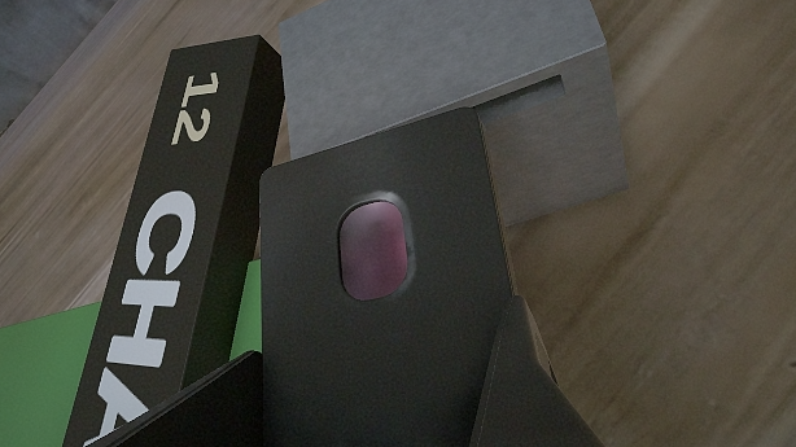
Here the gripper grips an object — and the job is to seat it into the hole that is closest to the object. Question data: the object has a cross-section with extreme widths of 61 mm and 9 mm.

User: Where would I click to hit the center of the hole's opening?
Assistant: [457, 123]
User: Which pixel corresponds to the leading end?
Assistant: [367, 145]
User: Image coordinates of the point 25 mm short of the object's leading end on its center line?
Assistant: [376, 234]
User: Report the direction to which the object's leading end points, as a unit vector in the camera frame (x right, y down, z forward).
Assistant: [-0.11, -0.91, 0.40]
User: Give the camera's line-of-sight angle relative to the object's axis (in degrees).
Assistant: 59°
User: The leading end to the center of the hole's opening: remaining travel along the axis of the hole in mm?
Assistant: 11.6 mm
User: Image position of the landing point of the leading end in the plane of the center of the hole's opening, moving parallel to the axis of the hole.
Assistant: [361, 109]
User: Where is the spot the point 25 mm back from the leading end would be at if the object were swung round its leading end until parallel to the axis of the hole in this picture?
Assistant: [381, 232]
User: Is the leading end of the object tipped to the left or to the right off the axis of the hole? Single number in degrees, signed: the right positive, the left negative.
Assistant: 3
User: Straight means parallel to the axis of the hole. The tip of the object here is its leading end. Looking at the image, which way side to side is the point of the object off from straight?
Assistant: Right
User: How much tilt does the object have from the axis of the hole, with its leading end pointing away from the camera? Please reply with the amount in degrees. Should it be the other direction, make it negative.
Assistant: 0
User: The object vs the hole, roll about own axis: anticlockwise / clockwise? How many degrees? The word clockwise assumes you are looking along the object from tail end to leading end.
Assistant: Clockwise, 1°
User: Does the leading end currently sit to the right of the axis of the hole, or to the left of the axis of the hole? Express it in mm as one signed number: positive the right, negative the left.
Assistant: -25.5
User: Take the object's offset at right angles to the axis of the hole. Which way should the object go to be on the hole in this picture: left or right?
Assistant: right
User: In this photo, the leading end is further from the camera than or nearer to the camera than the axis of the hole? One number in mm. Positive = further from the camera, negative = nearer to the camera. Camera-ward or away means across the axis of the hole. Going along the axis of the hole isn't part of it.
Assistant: -16.8
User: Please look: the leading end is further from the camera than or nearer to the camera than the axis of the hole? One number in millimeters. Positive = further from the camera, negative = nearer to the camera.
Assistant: -16.8
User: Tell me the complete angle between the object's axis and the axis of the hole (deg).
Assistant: 3°
